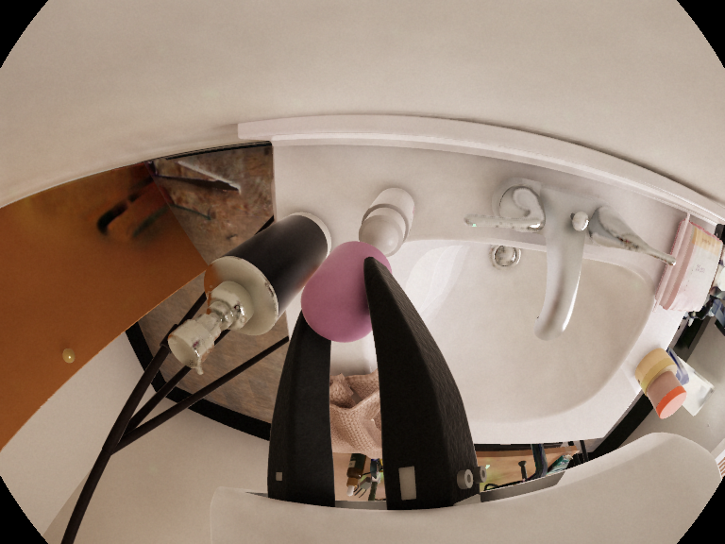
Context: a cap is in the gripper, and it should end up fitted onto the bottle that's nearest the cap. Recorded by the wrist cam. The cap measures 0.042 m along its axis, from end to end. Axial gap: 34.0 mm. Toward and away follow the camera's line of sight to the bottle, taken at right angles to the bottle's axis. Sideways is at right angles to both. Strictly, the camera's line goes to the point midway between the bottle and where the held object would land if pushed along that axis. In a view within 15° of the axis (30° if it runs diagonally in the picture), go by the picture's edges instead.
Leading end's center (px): (358, 272)
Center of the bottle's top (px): (377, 242)
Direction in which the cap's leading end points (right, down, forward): [0.25, -0.47, 0.84]
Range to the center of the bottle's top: 18.2 cm
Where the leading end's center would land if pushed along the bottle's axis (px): (370, 250)
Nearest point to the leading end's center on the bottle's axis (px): (367, 263)
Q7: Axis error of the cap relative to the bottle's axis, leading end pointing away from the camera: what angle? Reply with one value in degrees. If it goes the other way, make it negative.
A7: -5
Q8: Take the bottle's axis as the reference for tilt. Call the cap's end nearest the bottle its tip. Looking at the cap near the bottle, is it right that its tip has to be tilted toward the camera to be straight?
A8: No
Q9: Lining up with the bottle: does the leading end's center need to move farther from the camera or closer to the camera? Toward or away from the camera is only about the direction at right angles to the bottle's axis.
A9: Closer
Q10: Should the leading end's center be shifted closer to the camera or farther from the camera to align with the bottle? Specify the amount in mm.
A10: Closer, 7 mm
